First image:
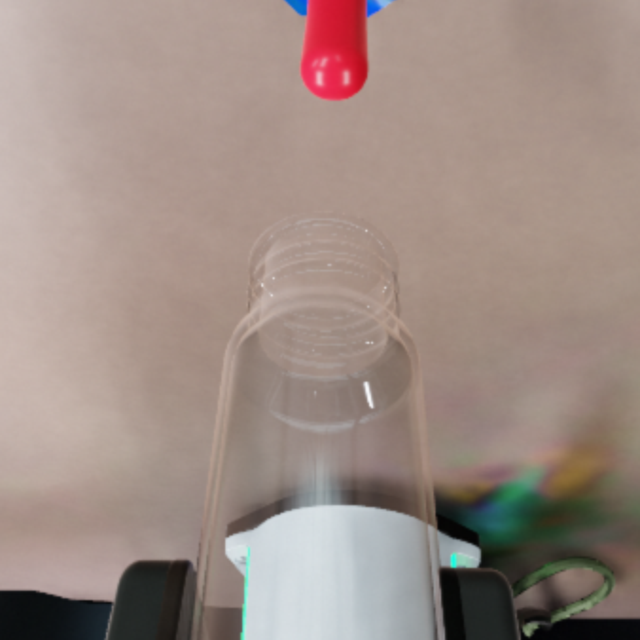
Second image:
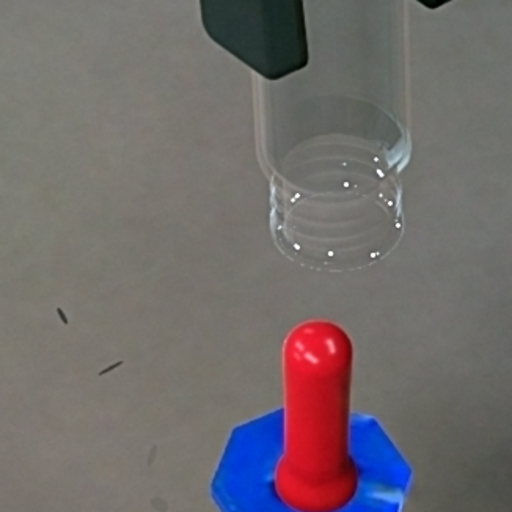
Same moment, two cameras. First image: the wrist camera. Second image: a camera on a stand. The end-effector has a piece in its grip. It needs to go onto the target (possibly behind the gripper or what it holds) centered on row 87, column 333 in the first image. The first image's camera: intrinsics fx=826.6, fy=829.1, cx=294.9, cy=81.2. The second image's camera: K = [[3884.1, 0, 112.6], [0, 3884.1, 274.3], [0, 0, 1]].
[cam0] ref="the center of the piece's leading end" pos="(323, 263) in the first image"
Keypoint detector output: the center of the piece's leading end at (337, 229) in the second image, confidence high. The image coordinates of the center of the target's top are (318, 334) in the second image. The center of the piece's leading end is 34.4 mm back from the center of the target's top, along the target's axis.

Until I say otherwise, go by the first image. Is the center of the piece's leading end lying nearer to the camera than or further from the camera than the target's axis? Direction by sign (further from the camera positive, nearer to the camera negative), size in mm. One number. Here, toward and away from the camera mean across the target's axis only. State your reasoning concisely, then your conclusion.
The first image: leading end at (323, 263), target at (333, 87)
The second image: leading end at (337, 229), target at (318, 334)
Let g be the gap along the axis, d the offset away from the first image's camera, and s the offset to the right in the first image
s ≈ -0.2 mm
In the first image it looks 27.4 mm out along the axis: 0.66 g + 0.75 d = 27.4
In the second image it looks 18.3 mm out along the axis: 0.65 g - 0.65 d + 0.4 s = 18.3
Solving: g = 34.5 mm, d = 6.2 mm
Answer: +6.2
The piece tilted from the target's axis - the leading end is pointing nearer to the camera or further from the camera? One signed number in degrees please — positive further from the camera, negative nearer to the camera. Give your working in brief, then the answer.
If it were straight, the piece would be seen about 53° from end-on
It's seen about 47° from end-on
Its back end leans 53 - 47 = 6° nearer to the camera, so its leading end points further from the camera
Answer: +6
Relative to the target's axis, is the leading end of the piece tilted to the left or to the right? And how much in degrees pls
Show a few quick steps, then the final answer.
Leading end at (323, 263)
30 mm back along its center line: (320, 442)
If it were straight, that would be at (314, 456)
The difference has a component of 5.8 px to the right
At about 7.91 px/mm, that's 5.8 / 7.91 = 0.7 mm
Its back end leans asin(0.7 / 30) = 1° that way, so its leading end points to the left
Answer: left, 1°
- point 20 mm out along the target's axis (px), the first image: (329, 167)
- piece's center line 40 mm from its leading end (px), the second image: (330, 49)
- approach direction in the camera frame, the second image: [0.03, 0.66, 0.75]
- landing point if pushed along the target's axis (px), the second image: (335, 357)
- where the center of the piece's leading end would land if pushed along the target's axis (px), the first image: (331, 112)
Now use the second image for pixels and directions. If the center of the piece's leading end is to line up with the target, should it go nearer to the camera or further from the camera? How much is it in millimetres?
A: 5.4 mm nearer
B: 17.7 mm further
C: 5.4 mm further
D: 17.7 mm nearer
C
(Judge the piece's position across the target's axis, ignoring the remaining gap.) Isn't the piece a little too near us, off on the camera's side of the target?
Yes
